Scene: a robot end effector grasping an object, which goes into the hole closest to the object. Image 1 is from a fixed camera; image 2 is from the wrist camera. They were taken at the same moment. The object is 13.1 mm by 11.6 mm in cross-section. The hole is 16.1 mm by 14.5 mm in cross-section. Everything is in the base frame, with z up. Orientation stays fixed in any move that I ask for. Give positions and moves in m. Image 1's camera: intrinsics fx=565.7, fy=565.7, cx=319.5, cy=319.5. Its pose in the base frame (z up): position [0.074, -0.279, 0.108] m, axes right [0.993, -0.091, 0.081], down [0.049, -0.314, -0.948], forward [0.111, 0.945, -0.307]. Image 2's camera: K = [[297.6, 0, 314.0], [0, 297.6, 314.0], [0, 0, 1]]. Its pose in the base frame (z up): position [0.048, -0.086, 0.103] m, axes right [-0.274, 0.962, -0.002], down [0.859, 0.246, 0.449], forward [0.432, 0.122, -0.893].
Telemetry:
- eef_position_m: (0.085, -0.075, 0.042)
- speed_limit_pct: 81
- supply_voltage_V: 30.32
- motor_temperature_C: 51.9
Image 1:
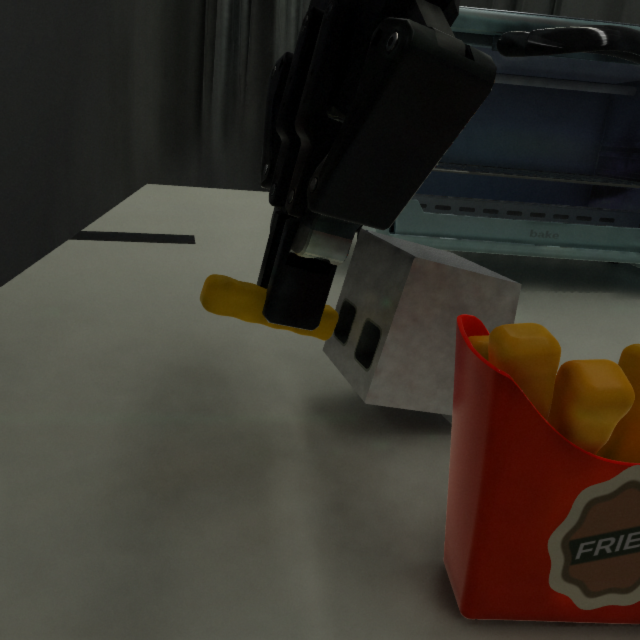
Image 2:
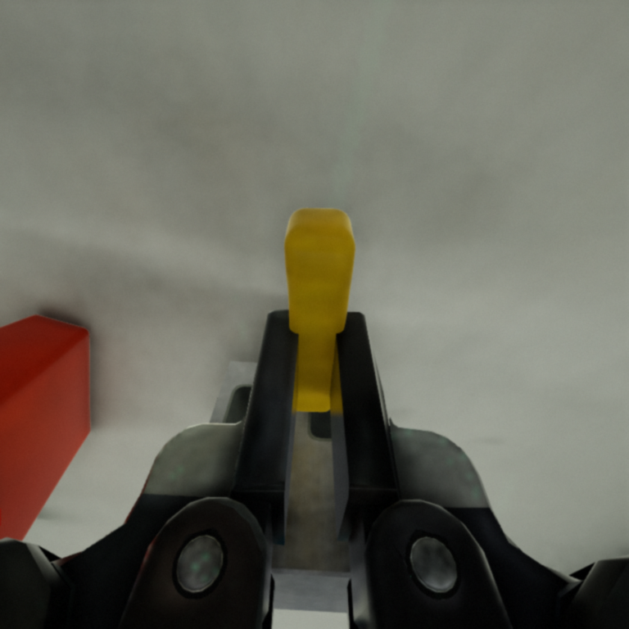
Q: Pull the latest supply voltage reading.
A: 30.32 V

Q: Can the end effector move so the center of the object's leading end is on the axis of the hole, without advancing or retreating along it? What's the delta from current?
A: (-0.002, 0.007, 0.000)
